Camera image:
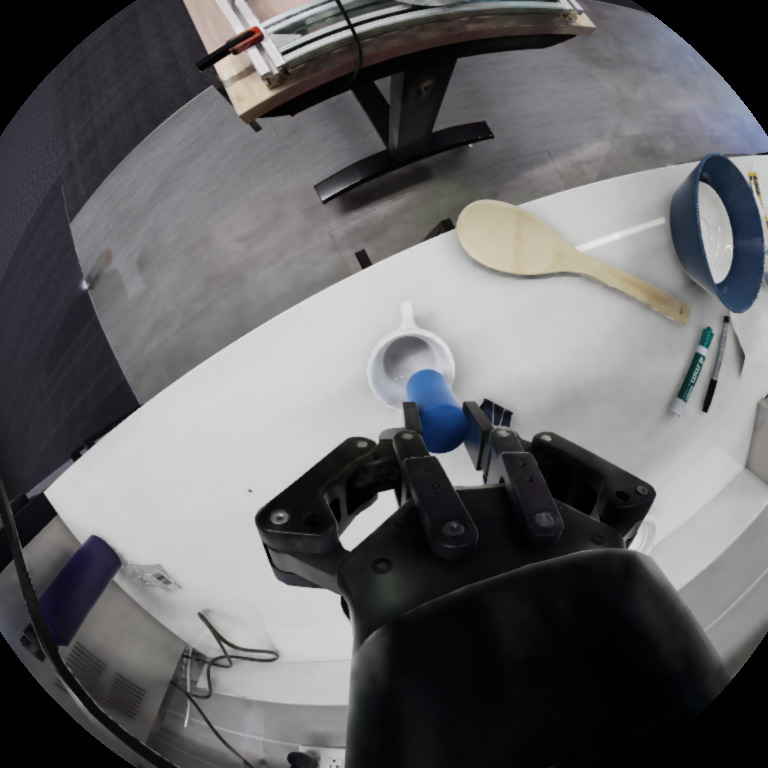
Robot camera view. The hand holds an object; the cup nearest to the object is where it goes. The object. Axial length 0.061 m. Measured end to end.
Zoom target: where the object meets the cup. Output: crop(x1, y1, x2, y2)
crop(310, 290, 510, 490)
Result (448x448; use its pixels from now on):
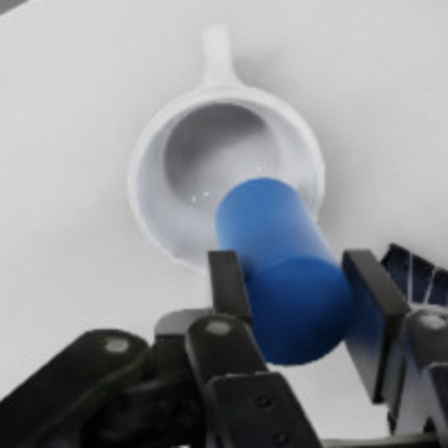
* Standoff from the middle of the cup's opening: 5 mm
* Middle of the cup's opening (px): [228, 189]
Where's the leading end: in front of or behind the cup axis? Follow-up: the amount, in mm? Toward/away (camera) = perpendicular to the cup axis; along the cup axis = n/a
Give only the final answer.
12 mm behind
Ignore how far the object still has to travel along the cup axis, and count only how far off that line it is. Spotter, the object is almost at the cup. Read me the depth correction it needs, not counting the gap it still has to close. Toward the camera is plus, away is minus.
+12 mm
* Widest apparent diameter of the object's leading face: 94 px
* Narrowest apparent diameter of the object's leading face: 87 px
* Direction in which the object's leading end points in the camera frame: [-0.01, -0.34, 0.94]
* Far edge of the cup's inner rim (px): [253, 267]
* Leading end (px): [261, 221]
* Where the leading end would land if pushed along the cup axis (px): [259, 216]
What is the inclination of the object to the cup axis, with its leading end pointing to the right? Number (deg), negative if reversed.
0
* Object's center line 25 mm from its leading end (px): [273, 253]
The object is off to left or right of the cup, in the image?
Right
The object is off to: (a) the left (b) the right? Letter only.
b
